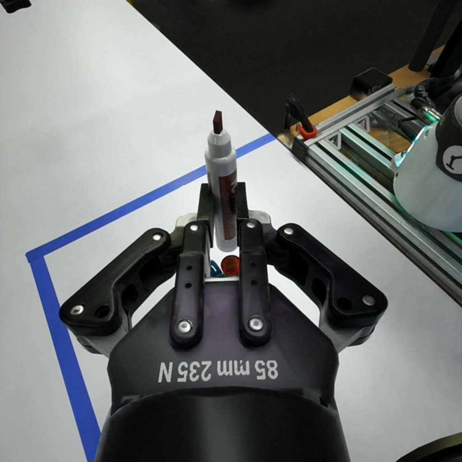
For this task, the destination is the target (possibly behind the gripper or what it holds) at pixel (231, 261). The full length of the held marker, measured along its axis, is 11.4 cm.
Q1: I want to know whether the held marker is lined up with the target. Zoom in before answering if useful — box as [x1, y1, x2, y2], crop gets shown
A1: [170, 200, 270, 300]
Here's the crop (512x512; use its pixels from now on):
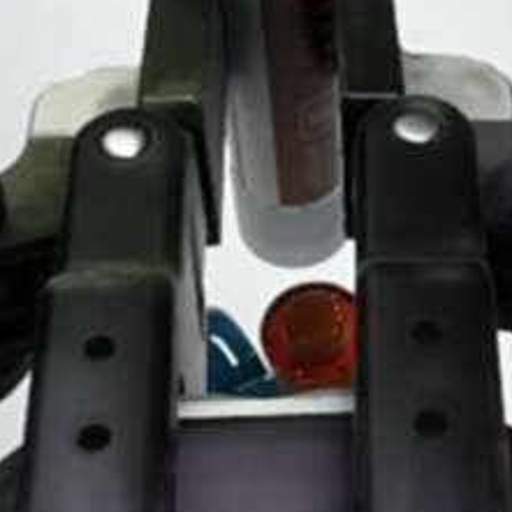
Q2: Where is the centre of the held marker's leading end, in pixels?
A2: [295, 219]
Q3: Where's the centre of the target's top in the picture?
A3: [313, 317]
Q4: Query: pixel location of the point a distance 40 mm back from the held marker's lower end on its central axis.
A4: [282, 58]
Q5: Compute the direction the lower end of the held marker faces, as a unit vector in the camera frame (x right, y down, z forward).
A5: [0.04, 0.57, 0.82]
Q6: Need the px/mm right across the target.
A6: 6.2
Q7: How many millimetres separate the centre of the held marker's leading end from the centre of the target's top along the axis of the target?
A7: 19 mm
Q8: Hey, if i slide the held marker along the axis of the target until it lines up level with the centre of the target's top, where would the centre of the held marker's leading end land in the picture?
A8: [302, 273]
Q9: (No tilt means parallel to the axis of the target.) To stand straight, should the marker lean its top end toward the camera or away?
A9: toward
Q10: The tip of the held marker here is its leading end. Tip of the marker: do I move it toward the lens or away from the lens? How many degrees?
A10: Away from the lens, 3.7°
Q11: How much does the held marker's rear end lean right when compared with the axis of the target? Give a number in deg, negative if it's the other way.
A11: 1.5
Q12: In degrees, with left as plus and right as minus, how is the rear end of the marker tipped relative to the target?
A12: -1.5°
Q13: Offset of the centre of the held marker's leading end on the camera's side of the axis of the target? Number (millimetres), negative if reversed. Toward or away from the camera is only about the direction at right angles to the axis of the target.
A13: -8
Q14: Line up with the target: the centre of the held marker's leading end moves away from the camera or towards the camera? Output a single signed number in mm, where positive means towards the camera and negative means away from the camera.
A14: 8
